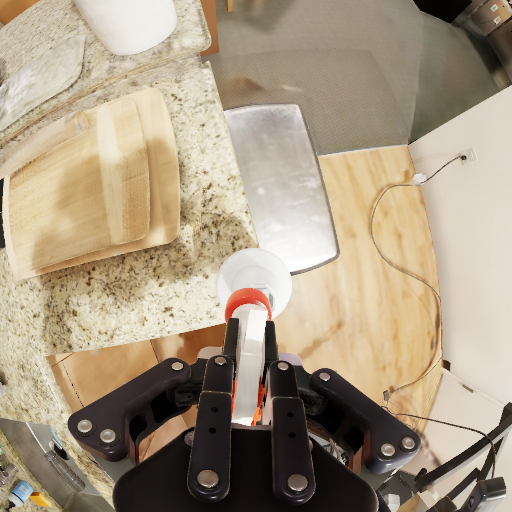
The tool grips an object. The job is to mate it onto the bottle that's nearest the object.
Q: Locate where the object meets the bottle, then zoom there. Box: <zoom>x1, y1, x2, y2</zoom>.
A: <zoom>150, 250, 310, 410</zoom>
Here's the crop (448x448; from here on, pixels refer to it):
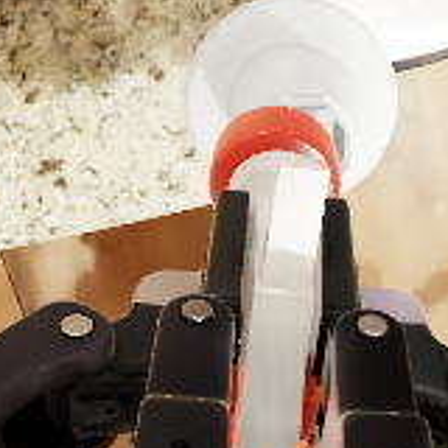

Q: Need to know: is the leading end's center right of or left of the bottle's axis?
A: left

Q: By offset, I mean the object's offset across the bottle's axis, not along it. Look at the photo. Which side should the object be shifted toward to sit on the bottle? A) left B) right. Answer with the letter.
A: B

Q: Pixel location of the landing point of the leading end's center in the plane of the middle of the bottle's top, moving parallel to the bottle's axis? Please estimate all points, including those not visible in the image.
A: (274, 157)

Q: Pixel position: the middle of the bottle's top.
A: (308, 151)

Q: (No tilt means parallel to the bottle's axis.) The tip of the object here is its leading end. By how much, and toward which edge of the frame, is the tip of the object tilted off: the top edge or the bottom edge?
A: 13° toward the top edge

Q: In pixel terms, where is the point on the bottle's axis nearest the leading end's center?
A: (310, 157)

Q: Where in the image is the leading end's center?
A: (274, 162)

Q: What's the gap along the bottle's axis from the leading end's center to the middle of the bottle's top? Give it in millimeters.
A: Can't tell exactly when looking along the axis: probably 0 to 14 mm. A side view would help.

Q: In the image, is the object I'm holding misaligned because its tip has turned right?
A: Yes

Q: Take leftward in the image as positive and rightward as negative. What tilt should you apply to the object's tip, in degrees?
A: 2°

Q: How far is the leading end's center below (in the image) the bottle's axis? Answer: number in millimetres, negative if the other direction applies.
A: 1

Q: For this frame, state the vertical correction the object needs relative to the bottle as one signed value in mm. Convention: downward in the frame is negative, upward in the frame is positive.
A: +1 mm

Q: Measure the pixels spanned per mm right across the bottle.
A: 3.7
